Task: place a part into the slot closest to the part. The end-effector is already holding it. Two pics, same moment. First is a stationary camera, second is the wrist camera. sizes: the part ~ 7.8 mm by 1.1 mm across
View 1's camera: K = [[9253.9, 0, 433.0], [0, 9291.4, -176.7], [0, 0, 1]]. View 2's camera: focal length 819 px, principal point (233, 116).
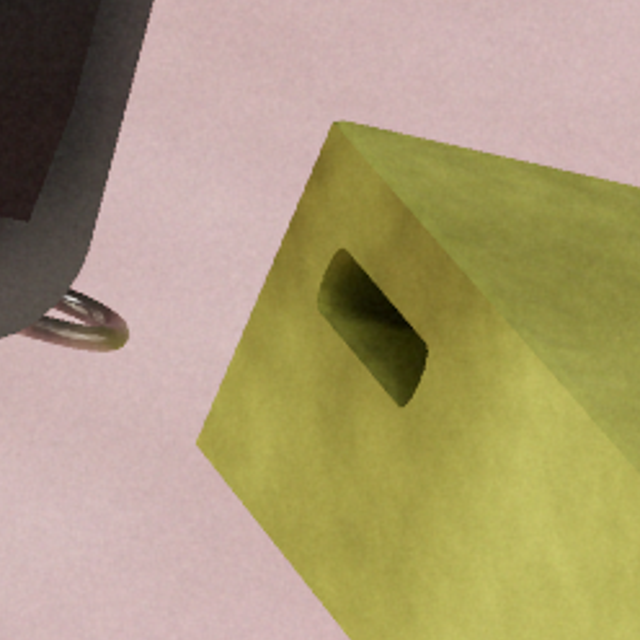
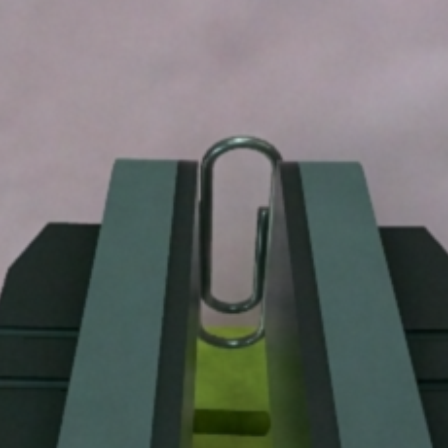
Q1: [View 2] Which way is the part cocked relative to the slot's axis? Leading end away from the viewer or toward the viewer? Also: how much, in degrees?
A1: Away, 5°
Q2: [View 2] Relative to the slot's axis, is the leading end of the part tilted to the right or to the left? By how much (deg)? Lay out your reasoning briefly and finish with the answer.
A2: Leading end at (229, 346)
20 mm back along its center line: (235, 210)
If it were straight, that would be at (183, 212)
The difference has a component of 48.6 px to the right
At about 11.57 px/mm, that's 48.6 / 11.57 = 4.2 mm
Its tail end leans asin(4.2 / 20) = 12° that way, so its leading end points to the left
=> Left, 12°
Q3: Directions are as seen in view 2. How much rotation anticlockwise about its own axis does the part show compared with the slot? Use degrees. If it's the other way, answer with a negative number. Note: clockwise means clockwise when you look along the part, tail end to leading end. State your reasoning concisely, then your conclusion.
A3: Across its leading end, its midline runs from (200, 346) to (258, 347)
Matched to the slot, that would run from (200, 342) to (258, 351)
So it's rolled about 9° anticlockwise
=> 9
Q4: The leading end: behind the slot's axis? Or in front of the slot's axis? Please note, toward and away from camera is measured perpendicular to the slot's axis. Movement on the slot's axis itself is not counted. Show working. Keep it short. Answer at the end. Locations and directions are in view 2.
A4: View 2: leading end at (229, 346), slot at (226, 422)
View 1: leading end at (127, 332), slot at (371, 326)
Let g be the gap along the axis, d the offset away from view 2's camera, and s the offset to the right in view 2
s ≈ 3.0 mm
In view 2 it looks 6.6 mm out along the axis: 0.53 g + 0.85 d - 0.03 s = 6.6
In view 1 it looks 9.4 mm out along the axis: 0.86 g - 0.04 d + 0.51 s = 9.4
Solving: g = 9.2 mm, d = 2.1 mm
=> Behind
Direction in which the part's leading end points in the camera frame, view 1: [0.91, 0.27, 0.30]
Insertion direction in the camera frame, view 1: [0.84, 0.21, 0.51]
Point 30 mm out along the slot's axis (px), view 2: (154, 234)
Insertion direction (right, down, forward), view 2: [0.20, 0.76, 0.62]
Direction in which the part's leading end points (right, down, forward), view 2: [-0.03, 0.77, 0.64]
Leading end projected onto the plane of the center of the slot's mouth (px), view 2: (246, 396)
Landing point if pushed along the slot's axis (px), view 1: (325, 373)
